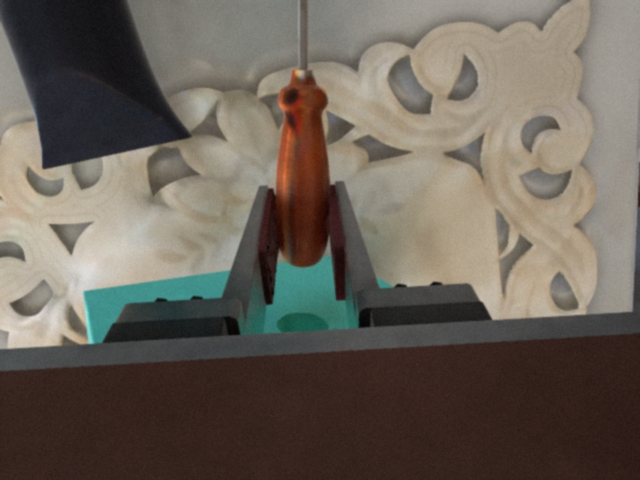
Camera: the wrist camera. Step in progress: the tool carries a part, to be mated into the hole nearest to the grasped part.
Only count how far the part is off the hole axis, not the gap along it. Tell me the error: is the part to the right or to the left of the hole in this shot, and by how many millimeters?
To the left, 2.1 millimeters
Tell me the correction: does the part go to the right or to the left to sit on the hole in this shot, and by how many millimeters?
To the right, 2.1 millimeters
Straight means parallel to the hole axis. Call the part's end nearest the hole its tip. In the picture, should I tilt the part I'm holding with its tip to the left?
Yes
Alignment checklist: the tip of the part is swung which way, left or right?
right
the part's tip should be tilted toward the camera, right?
yes
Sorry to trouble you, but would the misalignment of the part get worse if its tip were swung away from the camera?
Yes
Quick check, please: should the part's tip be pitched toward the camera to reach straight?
Yes
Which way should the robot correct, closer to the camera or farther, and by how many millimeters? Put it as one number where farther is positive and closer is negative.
+2.5 mm
